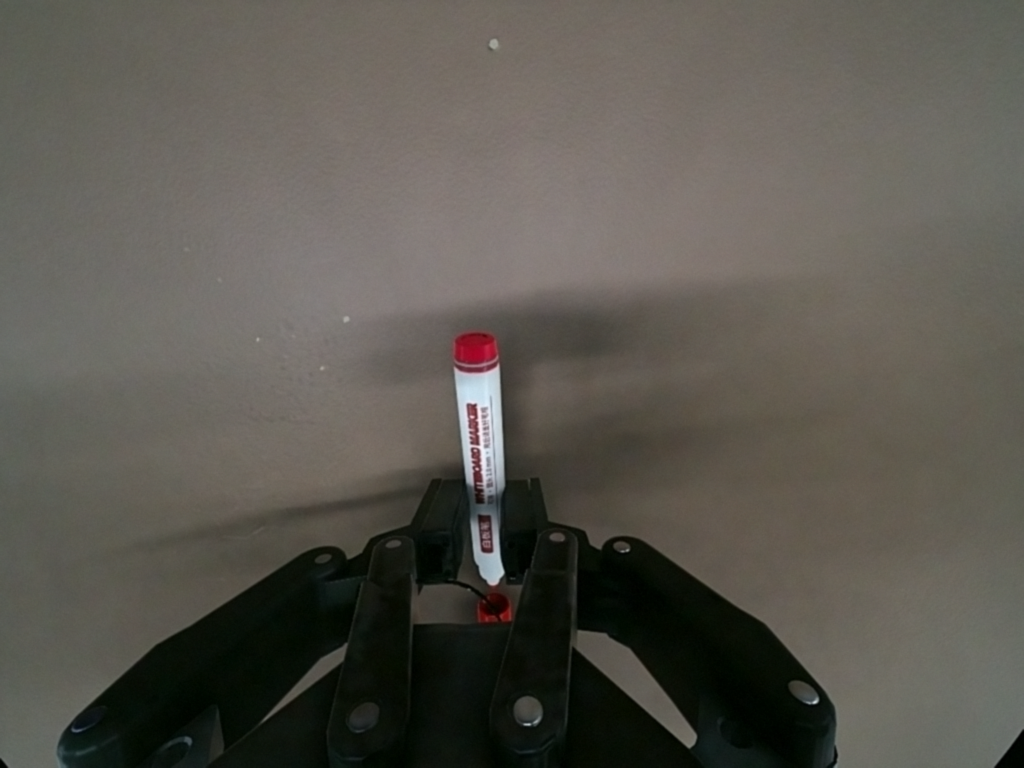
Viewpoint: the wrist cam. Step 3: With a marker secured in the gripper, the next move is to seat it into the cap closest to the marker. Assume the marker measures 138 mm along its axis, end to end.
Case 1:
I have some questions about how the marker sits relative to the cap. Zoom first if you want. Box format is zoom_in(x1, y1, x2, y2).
zoom_in(440, 530, 560, 650)
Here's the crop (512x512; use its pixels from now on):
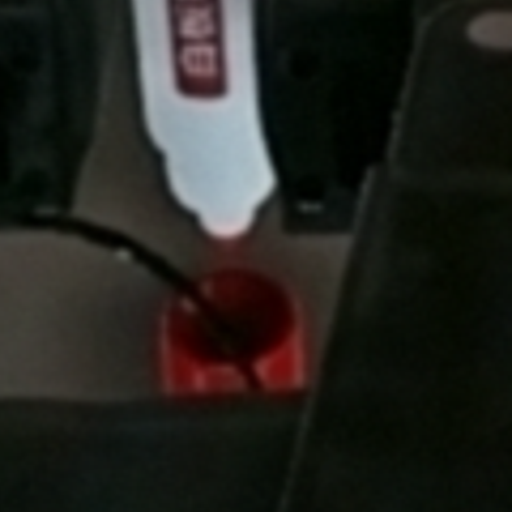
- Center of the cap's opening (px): (230, 316)
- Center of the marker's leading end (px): (229, 243)
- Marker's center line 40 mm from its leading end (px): (211, 11)
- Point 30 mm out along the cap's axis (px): (223, 99)
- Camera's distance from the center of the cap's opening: 23.4 cm
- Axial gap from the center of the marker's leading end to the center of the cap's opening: 9.1 mm
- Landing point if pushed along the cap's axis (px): (231, 307)
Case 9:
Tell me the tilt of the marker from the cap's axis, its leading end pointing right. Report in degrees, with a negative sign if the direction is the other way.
2
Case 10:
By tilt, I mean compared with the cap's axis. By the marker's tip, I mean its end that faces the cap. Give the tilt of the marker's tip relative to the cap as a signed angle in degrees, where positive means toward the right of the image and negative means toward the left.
+2°
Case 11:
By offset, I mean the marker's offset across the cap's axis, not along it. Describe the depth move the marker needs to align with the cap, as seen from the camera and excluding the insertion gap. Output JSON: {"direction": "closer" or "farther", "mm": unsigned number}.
{"direction": "closer", "mm": 1.5}
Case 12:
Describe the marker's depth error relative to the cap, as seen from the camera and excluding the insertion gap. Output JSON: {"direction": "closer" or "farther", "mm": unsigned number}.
{"direction": "farther", "mm": 1.5}
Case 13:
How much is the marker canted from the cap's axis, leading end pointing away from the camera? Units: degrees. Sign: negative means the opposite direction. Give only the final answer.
15
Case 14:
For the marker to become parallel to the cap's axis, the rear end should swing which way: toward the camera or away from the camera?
Away
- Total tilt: 15°
